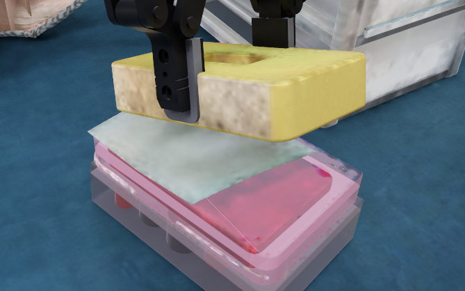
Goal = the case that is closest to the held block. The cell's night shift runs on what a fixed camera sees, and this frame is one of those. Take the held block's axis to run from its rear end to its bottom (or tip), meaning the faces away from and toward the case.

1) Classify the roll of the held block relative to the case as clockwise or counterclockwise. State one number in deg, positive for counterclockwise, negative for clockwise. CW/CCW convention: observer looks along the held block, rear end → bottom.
-1

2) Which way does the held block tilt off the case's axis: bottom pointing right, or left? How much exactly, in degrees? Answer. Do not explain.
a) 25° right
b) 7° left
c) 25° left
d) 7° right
d

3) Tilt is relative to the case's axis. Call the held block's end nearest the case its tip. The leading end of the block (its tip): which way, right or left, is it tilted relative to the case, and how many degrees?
Right, 7°

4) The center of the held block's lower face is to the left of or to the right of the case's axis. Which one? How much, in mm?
Right, 6 mm

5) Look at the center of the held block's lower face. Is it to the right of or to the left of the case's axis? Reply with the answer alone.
Right

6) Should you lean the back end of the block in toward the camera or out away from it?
toward

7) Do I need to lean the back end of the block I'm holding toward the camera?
Yes.

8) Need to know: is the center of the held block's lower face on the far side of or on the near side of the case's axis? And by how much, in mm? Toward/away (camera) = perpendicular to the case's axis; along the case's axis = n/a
0 mm

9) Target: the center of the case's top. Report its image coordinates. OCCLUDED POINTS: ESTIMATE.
(220, 151)

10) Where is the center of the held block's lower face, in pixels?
(235, 107)

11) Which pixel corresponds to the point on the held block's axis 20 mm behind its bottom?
(232, 67)

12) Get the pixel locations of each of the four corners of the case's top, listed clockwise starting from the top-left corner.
(82, 132), (185, 72), (365, 171), (269, 264)

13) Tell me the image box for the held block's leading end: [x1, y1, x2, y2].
[109, 82, 372, 145]

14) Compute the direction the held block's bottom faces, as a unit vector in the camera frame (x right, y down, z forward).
[0.07, 0.95, 0.29]

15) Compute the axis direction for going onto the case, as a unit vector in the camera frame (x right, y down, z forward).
[-0.03, 0.76, 0.64]

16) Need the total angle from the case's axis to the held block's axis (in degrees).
24°
